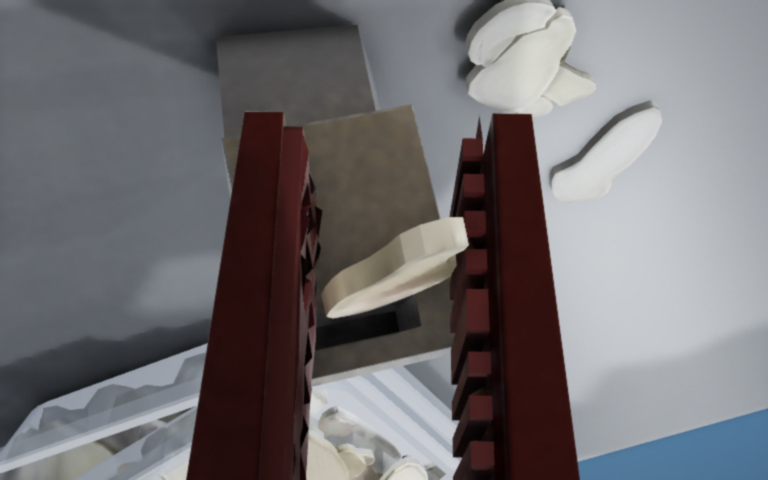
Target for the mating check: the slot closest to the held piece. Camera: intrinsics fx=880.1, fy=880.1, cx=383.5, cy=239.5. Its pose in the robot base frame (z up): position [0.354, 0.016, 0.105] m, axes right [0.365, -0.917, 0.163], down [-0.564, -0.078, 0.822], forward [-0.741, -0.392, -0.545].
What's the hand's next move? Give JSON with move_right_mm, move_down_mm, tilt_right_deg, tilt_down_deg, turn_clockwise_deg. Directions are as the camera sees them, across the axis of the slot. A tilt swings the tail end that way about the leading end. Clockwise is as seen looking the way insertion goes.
{"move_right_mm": 0.3, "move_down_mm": 0.3, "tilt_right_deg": 0, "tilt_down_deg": 0, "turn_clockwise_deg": 6}
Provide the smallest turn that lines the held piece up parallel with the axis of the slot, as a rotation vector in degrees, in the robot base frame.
[0, 0, 0]
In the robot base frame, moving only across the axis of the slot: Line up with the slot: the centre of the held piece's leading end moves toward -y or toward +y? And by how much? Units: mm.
0 mm
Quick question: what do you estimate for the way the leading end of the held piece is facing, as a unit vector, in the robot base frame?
[-0.88, -0.28, -0.38]
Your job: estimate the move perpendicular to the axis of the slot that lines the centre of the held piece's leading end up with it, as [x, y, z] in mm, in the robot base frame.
[0.0, -0.3, 0.3]
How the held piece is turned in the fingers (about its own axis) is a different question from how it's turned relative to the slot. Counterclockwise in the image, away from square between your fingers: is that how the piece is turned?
Yes
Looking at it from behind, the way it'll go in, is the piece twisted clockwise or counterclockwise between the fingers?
counterclockwise
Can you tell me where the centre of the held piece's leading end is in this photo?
[380, 296]
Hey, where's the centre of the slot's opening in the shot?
[360, 322]
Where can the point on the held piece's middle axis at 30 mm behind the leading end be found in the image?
[419, 247]
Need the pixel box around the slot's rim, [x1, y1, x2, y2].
[297, 292, 423, 353]
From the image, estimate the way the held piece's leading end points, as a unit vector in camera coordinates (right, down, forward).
[-0.12, 0.21, 0.97]
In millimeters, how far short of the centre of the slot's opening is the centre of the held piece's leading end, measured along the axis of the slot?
Can't tell exactly when looking along the axis: probably 17 to 31 mm. A look from the side would settle it.
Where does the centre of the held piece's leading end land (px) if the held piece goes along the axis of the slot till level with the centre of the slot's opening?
[359, 320]
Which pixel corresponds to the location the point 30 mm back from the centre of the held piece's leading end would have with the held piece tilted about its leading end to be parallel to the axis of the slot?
[422, 249]
